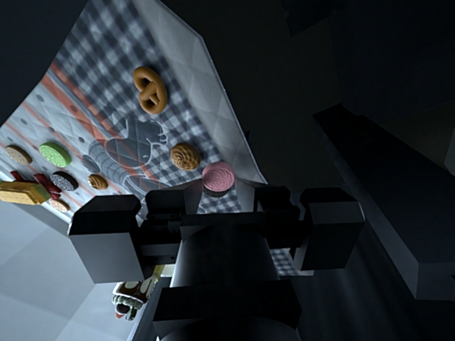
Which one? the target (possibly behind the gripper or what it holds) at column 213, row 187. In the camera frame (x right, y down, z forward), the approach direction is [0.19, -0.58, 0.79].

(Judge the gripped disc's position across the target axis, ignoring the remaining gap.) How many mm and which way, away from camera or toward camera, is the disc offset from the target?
32.7 mm toward the camera.

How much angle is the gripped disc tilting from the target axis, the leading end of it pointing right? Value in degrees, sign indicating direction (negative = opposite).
-14

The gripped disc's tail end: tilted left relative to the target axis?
no

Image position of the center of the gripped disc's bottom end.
(218, 174)

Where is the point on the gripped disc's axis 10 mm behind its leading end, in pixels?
(218, 179)

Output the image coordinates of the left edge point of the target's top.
(199, 182)

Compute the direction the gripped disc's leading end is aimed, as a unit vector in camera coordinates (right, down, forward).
[-0.06, -0.60, 0.80]

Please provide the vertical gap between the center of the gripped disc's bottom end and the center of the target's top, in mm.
7.7 mm

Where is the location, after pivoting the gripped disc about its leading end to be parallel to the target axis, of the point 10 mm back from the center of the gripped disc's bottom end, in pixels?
(216, 179)

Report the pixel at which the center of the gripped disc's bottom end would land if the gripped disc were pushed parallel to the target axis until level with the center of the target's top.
(220, 170)

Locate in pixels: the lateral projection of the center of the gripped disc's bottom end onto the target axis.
(211, 191)
